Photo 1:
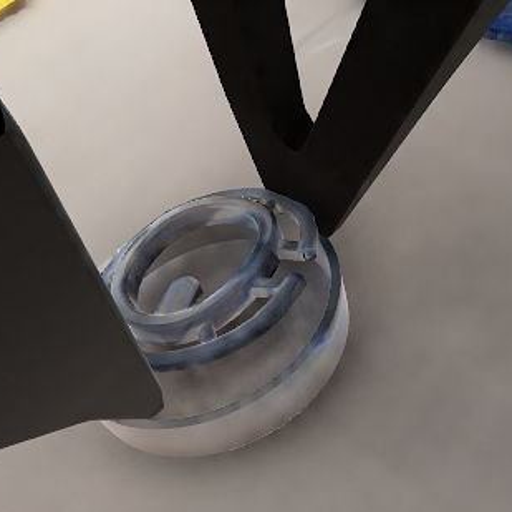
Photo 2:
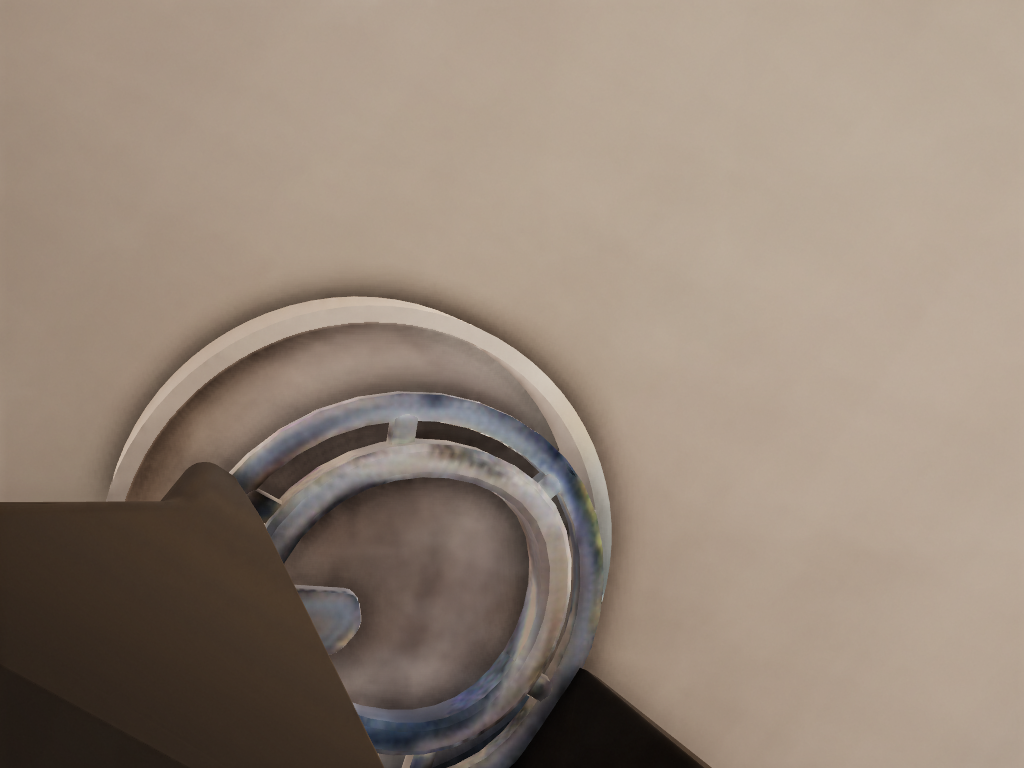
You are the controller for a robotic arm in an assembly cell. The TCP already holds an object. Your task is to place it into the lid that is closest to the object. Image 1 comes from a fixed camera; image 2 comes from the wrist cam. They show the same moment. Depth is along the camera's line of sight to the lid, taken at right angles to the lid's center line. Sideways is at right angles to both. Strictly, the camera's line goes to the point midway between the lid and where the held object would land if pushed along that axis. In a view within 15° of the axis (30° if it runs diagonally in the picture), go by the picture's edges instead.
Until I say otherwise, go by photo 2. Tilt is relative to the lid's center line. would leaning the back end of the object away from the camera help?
yes
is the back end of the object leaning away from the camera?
no
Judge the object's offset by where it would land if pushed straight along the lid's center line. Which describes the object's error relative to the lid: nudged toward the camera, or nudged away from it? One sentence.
It's nudged away from the camera.
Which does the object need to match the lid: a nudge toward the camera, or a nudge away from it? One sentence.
It needs a nudge toward the camera.
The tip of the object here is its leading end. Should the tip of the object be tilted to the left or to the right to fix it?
The tip should be tilted to the right.
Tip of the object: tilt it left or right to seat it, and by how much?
Right by 5.4°
